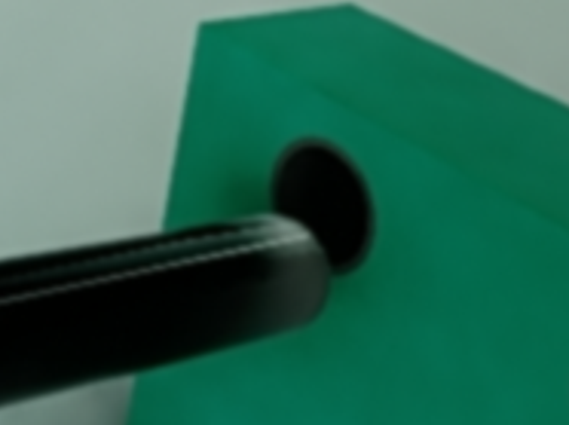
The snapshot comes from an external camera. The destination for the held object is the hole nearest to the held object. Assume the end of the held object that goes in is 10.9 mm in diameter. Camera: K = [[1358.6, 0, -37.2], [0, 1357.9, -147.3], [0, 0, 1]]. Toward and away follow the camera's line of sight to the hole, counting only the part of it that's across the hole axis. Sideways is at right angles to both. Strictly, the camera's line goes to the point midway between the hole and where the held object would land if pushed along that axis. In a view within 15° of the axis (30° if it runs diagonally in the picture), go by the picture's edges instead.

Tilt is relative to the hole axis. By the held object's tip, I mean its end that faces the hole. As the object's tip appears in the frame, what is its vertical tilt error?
Tip tilted down
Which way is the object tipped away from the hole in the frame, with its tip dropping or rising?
dropping
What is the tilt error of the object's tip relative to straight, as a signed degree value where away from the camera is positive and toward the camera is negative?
+10°
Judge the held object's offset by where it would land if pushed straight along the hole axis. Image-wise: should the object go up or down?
Up
